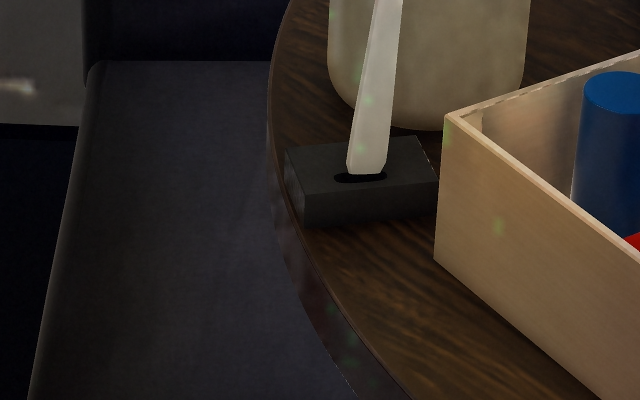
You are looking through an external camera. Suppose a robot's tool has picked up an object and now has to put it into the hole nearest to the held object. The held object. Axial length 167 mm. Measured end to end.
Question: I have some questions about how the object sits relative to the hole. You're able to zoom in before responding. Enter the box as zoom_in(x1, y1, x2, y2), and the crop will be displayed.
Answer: zoom_in(250, 20, 460, 230)
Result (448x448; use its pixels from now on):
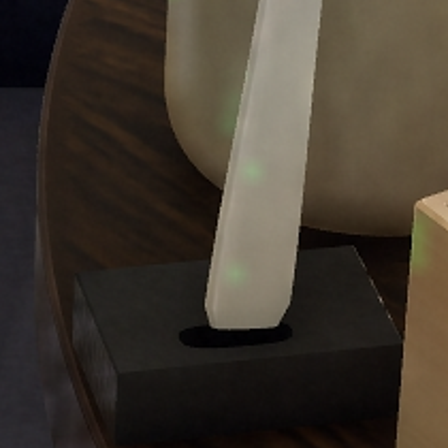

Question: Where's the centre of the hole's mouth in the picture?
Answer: x=235, y=334

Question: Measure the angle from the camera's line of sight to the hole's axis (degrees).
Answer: 57

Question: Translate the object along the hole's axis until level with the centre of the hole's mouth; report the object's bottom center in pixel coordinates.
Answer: x=243, y=342

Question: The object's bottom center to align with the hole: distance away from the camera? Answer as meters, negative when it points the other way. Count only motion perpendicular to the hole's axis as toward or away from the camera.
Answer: 0.0023

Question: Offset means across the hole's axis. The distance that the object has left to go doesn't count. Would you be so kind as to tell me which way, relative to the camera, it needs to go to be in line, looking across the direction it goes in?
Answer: Away from the camera

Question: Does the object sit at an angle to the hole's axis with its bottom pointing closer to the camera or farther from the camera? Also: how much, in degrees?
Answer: 1° farther

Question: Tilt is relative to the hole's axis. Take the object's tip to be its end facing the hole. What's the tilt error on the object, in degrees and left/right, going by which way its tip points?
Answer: 4° left

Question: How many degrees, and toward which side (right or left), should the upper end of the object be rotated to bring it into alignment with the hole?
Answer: 4° to the left
